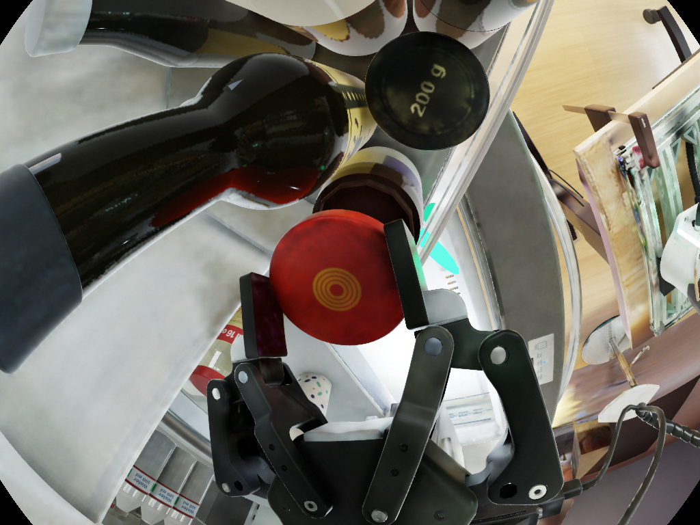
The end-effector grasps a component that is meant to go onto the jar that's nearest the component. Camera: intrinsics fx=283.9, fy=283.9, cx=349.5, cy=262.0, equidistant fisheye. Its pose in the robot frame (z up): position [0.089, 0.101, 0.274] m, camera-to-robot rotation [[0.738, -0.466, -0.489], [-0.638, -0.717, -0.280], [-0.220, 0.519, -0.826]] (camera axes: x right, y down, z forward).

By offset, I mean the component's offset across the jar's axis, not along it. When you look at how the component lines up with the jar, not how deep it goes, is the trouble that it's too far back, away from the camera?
Yes
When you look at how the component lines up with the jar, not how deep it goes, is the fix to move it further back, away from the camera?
No
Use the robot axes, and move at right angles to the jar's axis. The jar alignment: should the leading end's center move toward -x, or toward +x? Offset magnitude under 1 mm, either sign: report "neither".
+x
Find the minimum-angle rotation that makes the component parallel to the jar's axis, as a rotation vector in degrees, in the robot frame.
[4, -6, 0]
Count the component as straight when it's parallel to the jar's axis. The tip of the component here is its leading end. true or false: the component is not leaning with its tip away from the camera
false
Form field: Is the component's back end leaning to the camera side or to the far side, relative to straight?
The back end leans 6.9° to the camera side.
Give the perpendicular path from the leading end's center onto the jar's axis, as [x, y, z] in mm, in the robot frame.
[5.0, 2.6, 0.0]
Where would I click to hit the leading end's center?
(342, 278)
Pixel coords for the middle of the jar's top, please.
(362, 232)
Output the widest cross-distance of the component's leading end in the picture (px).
139
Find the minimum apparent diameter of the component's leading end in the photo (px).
121
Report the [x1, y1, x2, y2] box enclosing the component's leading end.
[277, 209, 413, 333]
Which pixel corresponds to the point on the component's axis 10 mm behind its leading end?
(337, 289)
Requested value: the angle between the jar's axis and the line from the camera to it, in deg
27.8
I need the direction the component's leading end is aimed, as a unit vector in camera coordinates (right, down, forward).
[0.19, -0.42, 0.89]
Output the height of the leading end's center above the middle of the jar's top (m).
0.0375
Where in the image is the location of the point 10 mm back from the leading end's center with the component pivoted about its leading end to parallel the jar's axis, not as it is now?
(336, 291)
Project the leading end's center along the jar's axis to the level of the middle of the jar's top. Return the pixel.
(358, 240)
